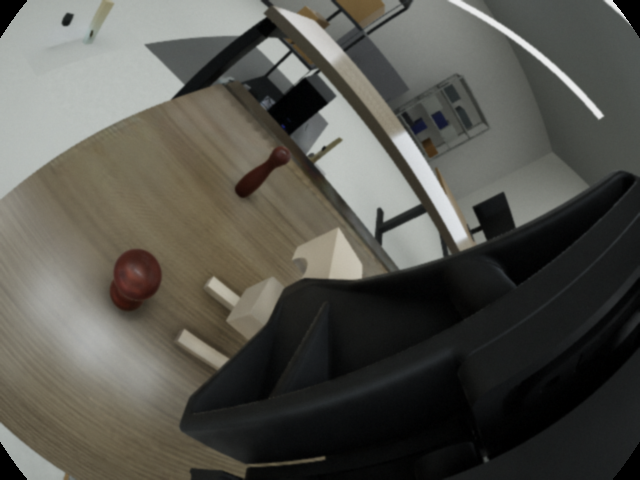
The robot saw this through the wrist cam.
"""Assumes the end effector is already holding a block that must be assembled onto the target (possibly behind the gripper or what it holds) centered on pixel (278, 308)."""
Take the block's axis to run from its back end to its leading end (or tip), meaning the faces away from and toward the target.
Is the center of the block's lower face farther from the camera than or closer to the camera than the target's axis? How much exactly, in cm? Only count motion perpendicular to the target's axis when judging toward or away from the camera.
0.23 cm closer
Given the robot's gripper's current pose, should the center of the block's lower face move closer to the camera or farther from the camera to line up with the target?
farther
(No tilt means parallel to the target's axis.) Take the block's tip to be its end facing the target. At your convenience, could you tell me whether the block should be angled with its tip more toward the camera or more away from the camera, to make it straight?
Away
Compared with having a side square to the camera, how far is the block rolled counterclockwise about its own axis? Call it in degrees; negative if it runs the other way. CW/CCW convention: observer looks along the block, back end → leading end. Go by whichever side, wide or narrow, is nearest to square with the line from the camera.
34
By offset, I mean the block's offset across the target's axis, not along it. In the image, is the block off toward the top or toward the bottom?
Top
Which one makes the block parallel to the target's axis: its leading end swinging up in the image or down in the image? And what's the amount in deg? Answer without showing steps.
1 degree up
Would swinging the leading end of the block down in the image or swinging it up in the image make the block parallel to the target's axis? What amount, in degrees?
1 degree up
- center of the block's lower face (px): x=299, y=298
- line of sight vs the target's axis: 41 degrees
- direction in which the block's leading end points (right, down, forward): [-0.84, 0.40, 0.37]
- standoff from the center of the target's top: 2.10 cm
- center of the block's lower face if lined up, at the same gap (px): x=303, y=299
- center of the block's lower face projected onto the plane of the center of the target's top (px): x=275, y=306
